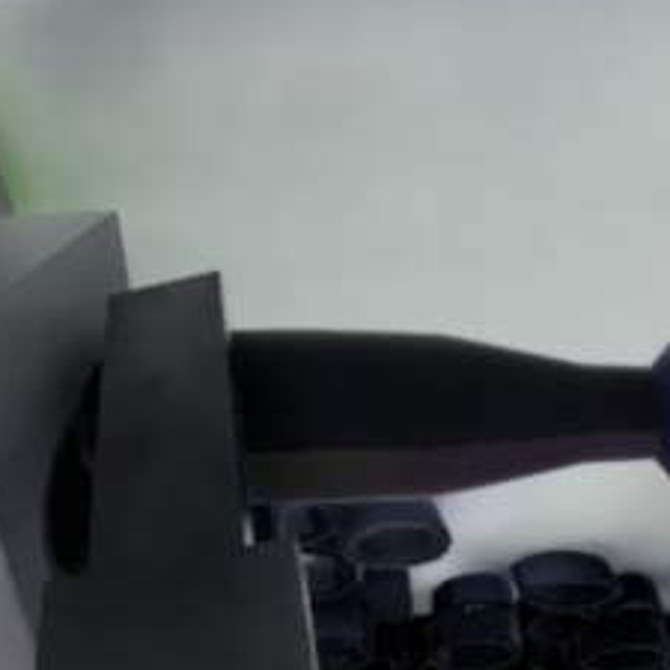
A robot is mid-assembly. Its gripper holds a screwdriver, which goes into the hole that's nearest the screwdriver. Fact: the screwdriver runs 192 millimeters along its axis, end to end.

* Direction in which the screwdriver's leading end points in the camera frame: [-0.92, 0.01, 0.40]
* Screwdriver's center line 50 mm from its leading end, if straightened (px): (424, 440)
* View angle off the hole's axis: 63°
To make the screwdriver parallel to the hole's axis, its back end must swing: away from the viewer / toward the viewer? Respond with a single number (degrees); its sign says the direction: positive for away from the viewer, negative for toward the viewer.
2
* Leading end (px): (107, 417)
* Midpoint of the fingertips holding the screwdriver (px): (196, 382)
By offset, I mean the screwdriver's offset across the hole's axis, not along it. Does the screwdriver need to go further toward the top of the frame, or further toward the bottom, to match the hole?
Further toward the bottom
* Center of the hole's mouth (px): (97, 493)
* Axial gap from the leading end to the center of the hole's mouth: 1.3 mm
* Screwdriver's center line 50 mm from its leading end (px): (424, 418)
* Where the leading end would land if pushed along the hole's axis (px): (100, 416)
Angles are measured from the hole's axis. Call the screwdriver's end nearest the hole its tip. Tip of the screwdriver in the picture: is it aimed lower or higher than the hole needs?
lower
